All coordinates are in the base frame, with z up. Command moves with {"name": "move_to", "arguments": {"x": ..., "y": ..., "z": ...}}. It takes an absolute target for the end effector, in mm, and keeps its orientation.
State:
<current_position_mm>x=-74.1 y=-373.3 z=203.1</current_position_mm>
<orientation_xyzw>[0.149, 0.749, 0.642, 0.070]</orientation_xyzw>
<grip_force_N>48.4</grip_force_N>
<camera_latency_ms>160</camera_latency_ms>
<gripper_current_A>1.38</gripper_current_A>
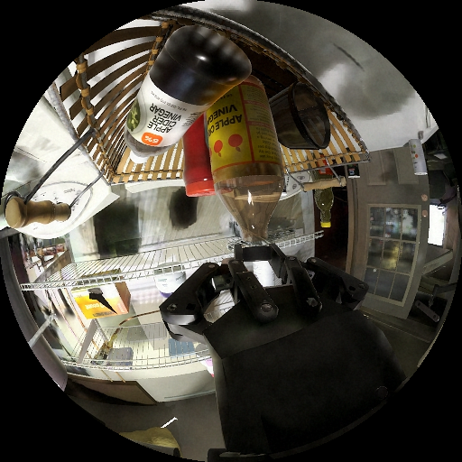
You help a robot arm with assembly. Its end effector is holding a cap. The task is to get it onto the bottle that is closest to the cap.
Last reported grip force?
48.4 N
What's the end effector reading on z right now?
203.1 mm
